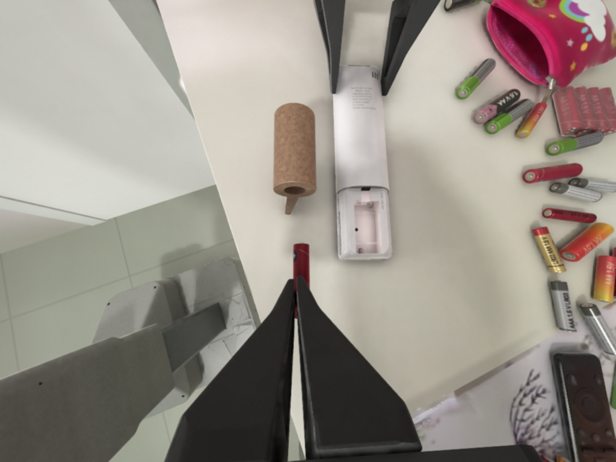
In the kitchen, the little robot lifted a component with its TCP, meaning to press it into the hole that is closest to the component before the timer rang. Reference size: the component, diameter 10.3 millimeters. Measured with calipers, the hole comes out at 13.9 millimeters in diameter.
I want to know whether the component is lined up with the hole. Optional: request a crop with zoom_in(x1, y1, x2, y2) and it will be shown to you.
zoom_in(240, 160, 380, 300)
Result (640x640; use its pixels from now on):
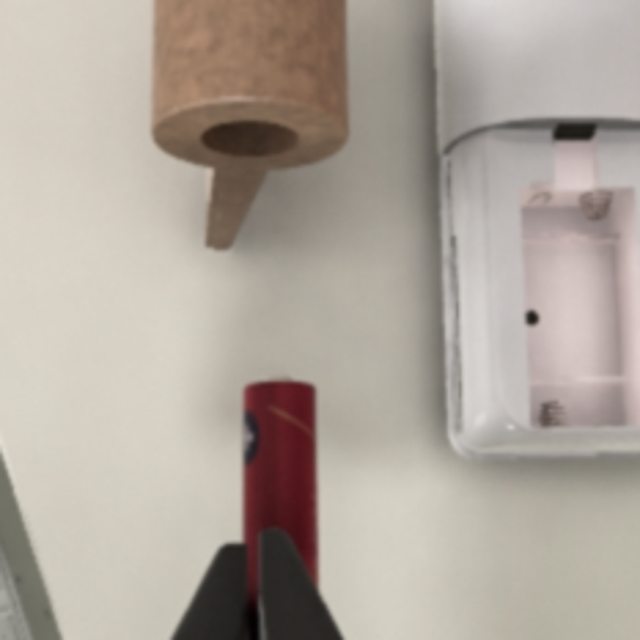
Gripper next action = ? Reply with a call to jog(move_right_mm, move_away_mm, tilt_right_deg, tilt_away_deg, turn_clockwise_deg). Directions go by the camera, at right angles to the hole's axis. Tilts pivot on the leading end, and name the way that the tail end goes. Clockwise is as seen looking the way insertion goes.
jog(-3.8, -3.8, 0, 1, 0)
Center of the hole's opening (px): [250, 139]
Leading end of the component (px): [279, 376]
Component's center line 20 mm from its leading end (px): [280, 526]
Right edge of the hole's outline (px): [301, 139]
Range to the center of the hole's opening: 13.1 cm
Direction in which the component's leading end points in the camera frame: [-0.01, -0.98, 0.18]
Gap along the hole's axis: 32.6 mm
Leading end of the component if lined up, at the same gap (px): [251, 374]
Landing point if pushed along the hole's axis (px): [277, 149]
